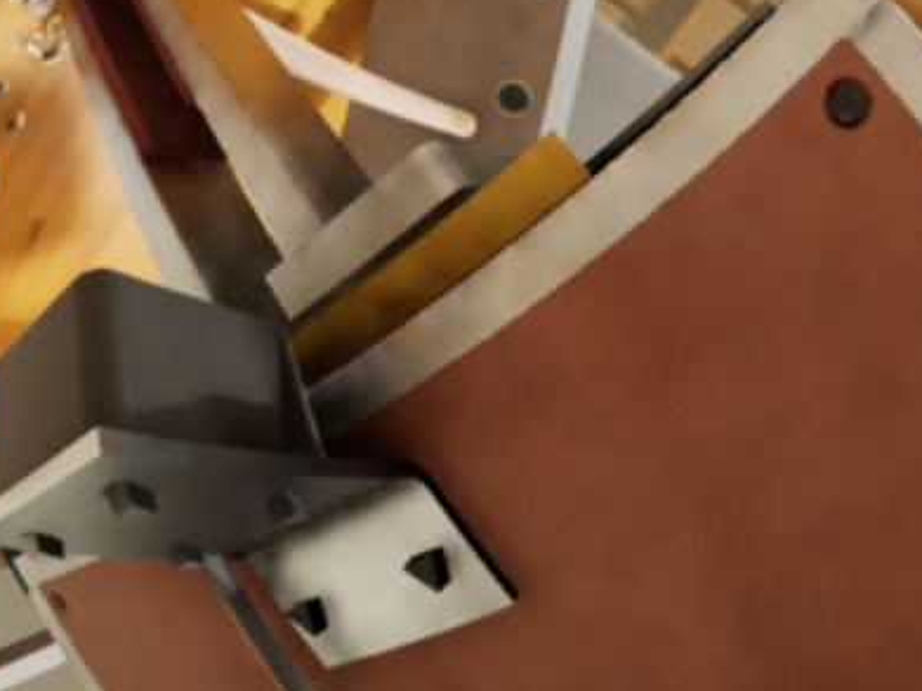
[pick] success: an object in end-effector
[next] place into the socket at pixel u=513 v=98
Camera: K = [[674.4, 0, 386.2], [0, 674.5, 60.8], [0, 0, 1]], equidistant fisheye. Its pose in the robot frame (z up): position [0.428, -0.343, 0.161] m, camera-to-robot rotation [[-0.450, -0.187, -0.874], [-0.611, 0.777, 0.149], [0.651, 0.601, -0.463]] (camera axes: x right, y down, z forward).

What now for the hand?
Tilt the object's back end 7 deg towards the camera, pivoting on its leading end. Shift the object 15.2 mm up in the image and 10.3 mm towards the camera. Then slide it straight in.

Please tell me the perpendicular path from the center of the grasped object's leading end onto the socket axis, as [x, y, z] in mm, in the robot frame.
[0.0, -17.7, 4.6]

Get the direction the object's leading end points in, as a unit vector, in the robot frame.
[-0.99, -0.02, 0.11]

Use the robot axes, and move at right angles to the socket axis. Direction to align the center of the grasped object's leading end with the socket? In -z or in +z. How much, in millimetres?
4.6 mm +z
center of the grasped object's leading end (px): [465, 125]
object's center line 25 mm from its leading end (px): [431, 113]

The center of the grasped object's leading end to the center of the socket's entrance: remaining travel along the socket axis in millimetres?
Can't tell exactly at this size: about 5 to 31 mm. A closer look would settle it.
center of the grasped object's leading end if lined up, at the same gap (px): [506, 94]
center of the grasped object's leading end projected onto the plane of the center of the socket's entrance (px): [473, 127]
